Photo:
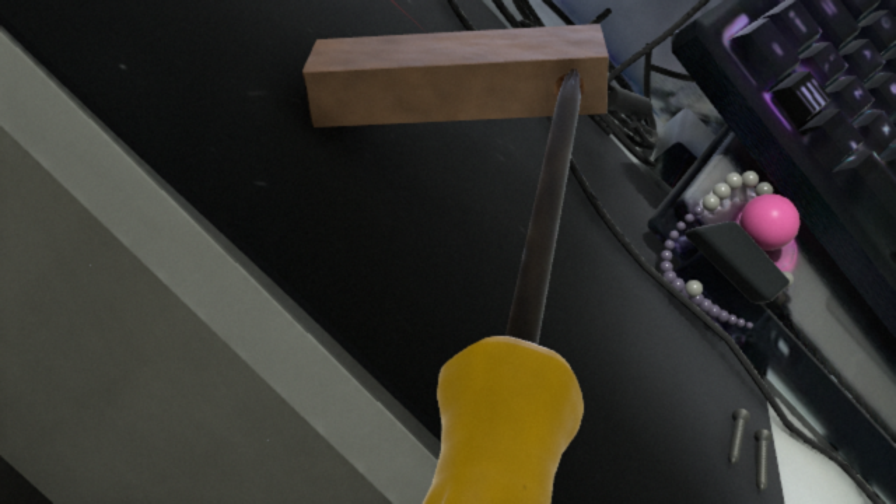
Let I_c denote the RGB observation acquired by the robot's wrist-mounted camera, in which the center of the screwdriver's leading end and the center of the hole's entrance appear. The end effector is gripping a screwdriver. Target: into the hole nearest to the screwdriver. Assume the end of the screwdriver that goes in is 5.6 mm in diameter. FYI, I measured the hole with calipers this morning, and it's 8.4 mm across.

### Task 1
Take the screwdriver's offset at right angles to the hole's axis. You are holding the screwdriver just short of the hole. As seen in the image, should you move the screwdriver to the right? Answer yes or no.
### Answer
No

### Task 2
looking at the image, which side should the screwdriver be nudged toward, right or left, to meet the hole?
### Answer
left

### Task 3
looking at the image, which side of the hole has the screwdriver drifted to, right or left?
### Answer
right

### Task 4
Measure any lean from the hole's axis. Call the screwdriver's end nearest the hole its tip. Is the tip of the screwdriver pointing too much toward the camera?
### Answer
Yes

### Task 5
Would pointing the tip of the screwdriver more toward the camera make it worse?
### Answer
Yes

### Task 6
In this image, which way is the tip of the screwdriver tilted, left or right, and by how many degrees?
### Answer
Right, 10 degrees

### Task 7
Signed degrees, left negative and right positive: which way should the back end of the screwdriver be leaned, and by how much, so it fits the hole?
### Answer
+10°

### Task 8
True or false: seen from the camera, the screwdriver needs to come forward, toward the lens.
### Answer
False

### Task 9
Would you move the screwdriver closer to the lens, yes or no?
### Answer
No
